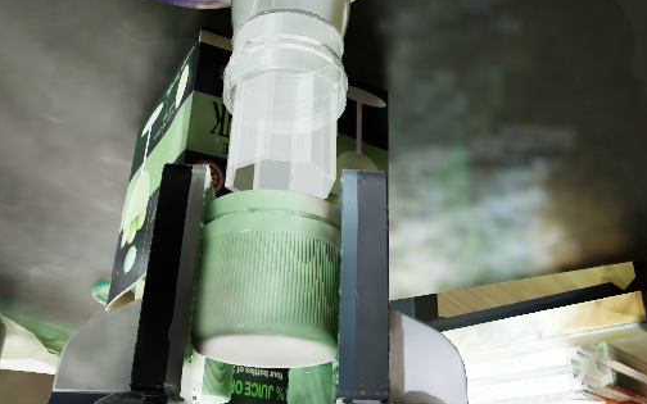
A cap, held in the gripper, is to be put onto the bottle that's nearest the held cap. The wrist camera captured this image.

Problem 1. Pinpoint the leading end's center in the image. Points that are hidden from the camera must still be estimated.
[274, 220]
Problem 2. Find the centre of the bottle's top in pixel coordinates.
[279, 183]
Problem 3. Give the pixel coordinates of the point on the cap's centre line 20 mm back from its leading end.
[267, 334]
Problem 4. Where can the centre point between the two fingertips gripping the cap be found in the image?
[277, 190]
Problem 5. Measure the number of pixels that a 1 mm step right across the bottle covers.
5.5
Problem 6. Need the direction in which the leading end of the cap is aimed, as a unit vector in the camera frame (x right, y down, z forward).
[0.04, -0.88, 0.48]
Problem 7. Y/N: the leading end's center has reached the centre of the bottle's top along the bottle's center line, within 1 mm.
no
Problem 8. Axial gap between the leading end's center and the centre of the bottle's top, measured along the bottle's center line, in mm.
8.3 mm
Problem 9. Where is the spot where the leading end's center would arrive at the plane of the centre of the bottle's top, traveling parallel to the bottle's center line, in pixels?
[277, 178]
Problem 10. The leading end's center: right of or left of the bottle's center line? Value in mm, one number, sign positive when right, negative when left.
-0.4
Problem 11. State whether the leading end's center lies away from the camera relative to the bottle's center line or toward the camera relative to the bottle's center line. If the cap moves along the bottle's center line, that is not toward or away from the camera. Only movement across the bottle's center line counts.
toward
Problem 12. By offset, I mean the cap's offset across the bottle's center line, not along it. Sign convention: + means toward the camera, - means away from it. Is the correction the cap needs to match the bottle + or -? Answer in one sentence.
The correction is -.
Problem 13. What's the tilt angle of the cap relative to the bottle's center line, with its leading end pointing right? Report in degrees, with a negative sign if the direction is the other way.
0
